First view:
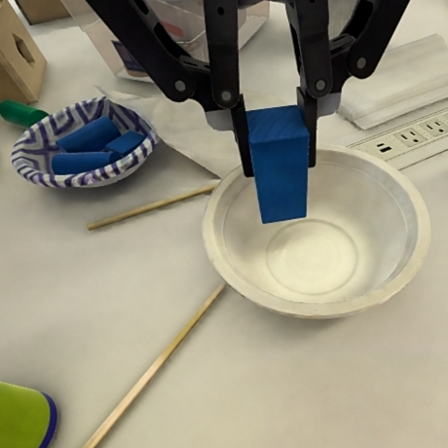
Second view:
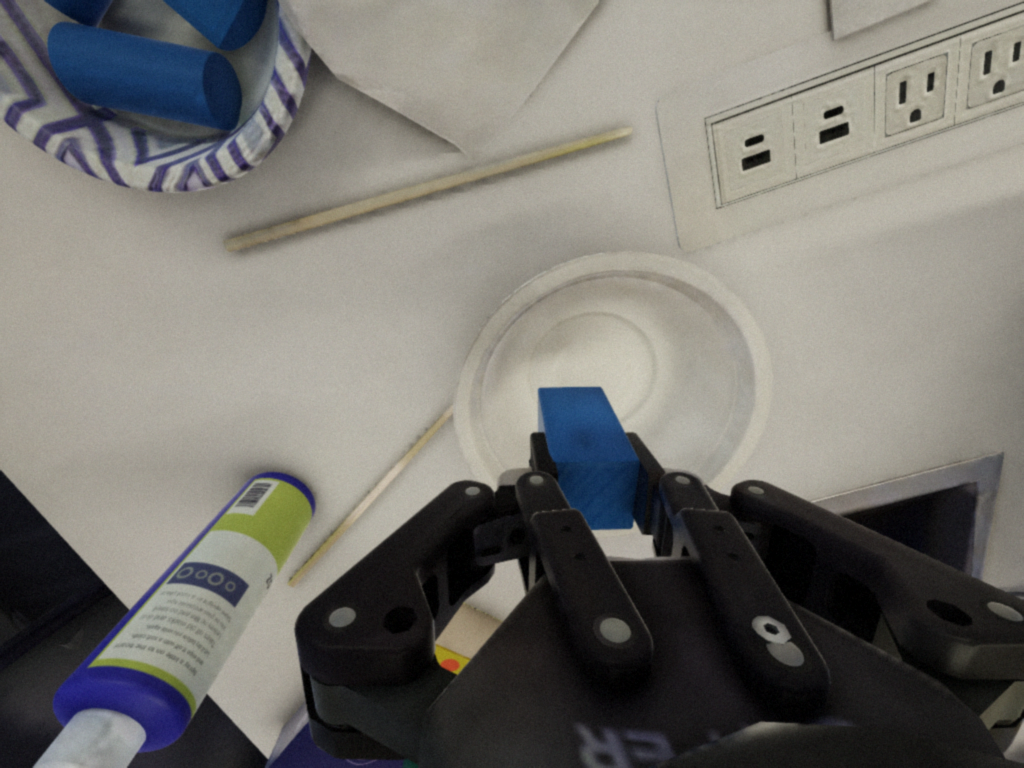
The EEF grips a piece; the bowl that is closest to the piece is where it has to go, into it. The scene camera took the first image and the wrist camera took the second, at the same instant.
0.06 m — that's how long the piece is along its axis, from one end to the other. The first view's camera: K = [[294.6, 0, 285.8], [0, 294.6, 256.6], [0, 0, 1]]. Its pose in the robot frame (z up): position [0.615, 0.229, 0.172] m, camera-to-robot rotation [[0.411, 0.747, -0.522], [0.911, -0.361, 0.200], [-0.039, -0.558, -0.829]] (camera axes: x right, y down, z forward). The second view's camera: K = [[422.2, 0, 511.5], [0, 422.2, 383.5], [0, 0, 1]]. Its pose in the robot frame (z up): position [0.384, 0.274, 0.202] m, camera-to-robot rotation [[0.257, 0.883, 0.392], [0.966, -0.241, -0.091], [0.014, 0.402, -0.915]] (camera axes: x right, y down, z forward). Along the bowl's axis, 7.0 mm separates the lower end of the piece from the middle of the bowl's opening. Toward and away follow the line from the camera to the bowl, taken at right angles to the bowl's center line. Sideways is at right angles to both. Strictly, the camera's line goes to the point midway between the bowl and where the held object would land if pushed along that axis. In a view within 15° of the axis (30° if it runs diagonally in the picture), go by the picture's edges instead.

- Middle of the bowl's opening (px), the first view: (313,211)
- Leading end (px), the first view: (280,205)
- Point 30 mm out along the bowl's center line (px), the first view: (315,178)
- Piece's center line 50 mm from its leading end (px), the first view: (276,140)
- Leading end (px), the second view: (568,414)
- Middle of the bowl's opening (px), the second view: (612,414)
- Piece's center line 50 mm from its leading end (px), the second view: (588,478)
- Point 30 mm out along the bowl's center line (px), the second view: (628,447)
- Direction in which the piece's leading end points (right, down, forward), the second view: [-0.02, -0.40, 0.92]
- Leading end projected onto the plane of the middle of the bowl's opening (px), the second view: (566,408)
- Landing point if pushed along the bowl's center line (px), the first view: (281,212)
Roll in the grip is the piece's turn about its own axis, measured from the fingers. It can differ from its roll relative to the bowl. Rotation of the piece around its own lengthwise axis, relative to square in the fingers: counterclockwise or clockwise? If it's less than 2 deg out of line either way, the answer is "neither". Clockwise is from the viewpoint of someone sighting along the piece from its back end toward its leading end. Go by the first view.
neither
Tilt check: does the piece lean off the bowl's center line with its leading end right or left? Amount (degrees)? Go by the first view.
0 deg
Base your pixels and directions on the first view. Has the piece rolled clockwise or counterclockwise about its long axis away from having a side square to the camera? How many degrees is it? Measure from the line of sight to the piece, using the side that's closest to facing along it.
Counterclockwise, 7 deg
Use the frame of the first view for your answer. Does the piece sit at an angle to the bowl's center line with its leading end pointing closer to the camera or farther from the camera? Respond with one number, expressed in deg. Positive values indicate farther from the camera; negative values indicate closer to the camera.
0
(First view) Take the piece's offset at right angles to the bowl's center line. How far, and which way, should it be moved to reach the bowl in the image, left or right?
22.8 mm right
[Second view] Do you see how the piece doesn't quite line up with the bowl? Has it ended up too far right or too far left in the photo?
It's ended up too far left.
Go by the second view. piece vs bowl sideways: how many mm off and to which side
19.2 mm, left
